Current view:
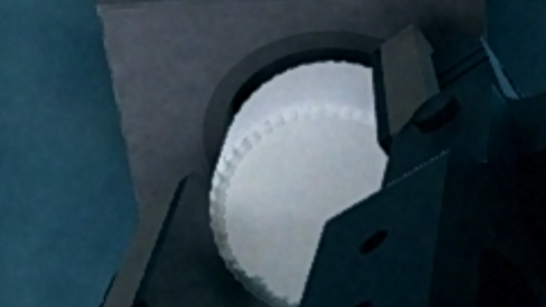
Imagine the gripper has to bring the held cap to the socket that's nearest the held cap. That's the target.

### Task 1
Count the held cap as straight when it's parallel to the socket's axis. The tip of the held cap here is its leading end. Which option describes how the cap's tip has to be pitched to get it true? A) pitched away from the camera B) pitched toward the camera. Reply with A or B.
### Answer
B
